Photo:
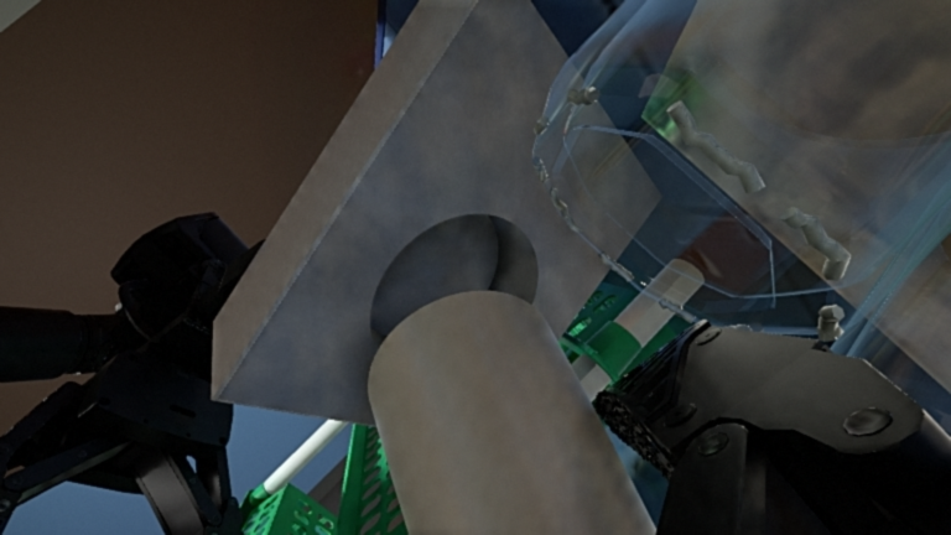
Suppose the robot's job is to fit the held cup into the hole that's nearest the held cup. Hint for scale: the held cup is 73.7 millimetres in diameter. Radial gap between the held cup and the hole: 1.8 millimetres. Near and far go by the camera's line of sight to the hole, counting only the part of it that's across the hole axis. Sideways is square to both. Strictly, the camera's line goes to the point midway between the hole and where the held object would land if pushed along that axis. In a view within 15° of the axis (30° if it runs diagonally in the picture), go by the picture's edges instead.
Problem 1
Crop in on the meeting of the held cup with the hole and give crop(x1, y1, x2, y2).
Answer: crop(230, 25, 740, 535)
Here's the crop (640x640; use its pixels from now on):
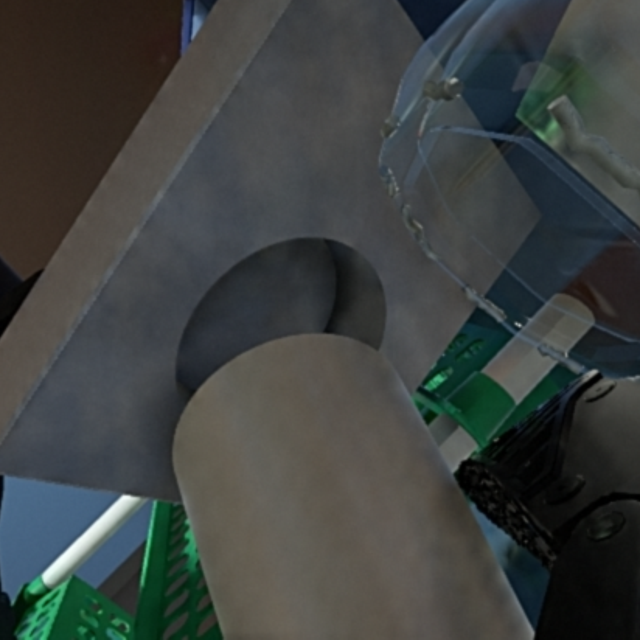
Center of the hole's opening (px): [292, 350]
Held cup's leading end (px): [296, 437]
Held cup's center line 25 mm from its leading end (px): [322, 500]
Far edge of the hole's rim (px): [338, 409]
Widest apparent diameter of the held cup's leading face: 244 px
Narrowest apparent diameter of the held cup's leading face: 177 px
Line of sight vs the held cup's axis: 45°
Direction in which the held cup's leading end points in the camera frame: [-0.30, -0.43, 0.85]
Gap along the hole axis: 19.3 mm
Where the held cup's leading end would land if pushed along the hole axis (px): [269, 402]
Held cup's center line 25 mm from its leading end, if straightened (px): [341, 495]

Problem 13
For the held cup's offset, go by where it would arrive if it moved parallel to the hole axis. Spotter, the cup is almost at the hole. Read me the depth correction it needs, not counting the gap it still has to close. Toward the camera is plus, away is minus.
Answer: +11.0 mm

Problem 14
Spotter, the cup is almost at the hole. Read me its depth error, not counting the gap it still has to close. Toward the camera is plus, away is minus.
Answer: -11.0 mm

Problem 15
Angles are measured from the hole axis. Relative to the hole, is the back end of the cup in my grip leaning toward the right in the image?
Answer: No

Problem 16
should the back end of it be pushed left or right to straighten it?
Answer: right

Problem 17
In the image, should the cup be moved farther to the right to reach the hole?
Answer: Yes

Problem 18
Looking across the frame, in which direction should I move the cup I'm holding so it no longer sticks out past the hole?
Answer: To the right.

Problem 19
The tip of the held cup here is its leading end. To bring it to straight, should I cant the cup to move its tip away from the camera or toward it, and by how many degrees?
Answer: Tip toward the camera, 8°

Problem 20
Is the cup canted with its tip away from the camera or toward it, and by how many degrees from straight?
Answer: Tip away from the camera, 8°
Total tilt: 13°
